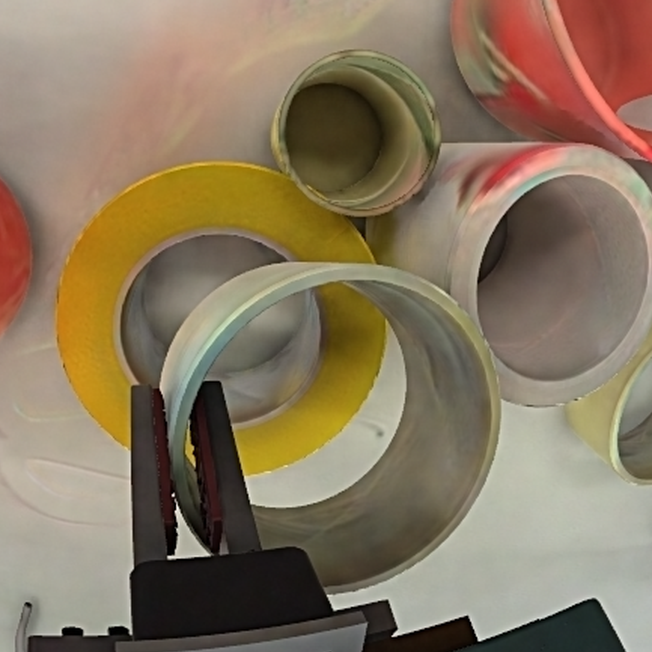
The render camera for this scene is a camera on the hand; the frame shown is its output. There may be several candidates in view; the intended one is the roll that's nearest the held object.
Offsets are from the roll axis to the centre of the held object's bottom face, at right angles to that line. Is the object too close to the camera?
No.
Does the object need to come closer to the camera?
Yes.
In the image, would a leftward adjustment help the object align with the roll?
Yes
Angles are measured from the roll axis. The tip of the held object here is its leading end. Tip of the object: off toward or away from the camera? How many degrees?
Away, 10.2°
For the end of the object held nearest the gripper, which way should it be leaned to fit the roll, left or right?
left
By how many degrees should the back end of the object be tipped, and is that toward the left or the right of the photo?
11.0°, toward the left.
